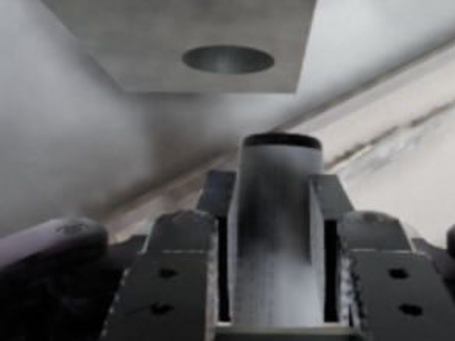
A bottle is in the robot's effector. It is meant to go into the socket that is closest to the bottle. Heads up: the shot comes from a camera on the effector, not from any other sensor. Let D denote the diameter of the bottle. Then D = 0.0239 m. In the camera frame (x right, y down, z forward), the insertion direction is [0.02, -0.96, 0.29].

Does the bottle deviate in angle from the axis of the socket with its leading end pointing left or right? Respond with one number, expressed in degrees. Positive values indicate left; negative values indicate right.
-1
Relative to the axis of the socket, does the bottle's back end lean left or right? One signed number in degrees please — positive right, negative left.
-1
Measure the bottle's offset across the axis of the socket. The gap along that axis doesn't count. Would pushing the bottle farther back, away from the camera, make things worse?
No
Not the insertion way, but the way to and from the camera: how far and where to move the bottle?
9.2 mm farther from the camera
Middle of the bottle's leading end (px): (281, 138)
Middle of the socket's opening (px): (228, 61)
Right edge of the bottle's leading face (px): (322, 140)
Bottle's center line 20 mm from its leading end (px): (279, 211)
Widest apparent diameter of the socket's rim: 94 px
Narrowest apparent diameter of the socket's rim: 29 px
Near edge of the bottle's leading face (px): (283, 131)
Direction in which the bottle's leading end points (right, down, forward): [0.04, -0.96, 0.28]
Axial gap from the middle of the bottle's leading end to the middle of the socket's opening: 25.8 mm
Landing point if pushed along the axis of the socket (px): (282, 52)
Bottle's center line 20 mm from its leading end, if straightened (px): (280, 211)
